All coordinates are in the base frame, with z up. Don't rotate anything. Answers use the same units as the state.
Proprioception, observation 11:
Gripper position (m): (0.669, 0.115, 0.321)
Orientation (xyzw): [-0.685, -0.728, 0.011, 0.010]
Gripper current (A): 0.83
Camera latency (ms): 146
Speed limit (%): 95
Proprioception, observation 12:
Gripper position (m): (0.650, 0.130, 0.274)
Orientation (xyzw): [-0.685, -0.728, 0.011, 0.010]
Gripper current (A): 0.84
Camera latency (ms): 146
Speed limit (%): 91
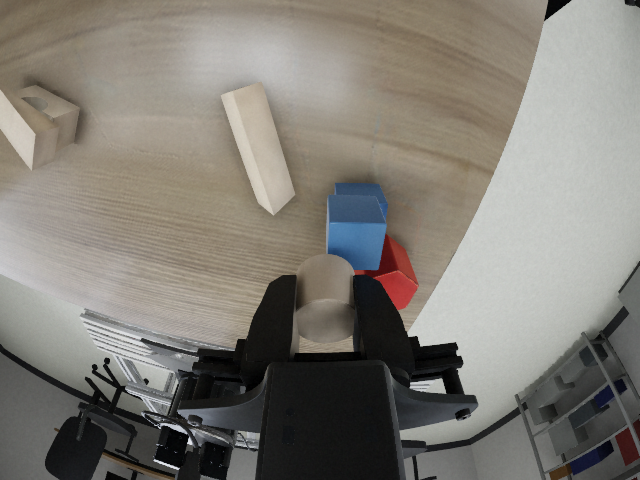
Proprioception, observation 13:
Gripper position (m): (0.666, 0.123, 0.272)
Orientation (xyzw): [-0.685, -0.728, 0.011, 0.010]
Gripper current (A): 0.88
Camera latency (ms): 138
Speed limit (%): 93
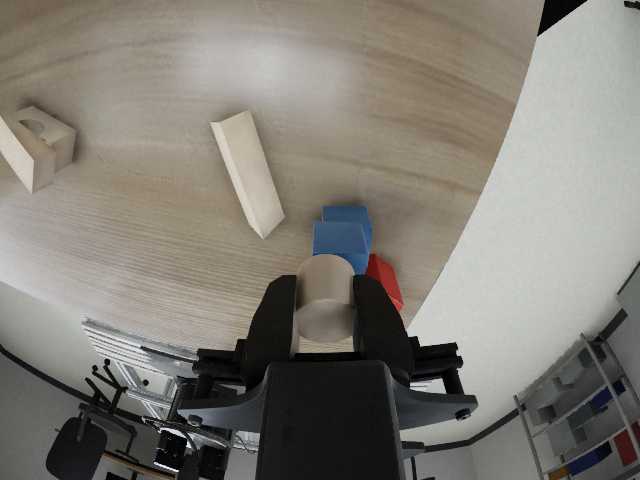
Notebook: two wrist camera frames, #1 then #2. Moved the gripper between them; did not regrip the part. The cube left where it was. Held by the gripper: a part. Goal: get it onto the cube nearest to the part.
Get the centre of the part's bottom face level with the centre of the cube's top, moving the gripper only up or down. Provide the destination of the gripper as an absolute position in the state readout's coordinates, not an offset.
(0.666, 0.123, 0.269)
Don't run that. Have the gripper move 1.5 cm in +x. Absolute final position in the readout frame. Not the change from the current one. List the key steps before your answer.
Now at (0.666, 0.123, 0.272)
Move by (0.015, 0.000, 0.000)
x: 0.666 + 0.015 = 0.681
y: 0.123 + 0.000 = 0.123
z: 0.272 + 0.000 = 0.272
=> (0.681, 0.123, 0.272)
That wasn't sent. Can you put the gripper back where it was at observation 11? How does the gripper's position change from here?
(0.003, -0.008, 0.049)
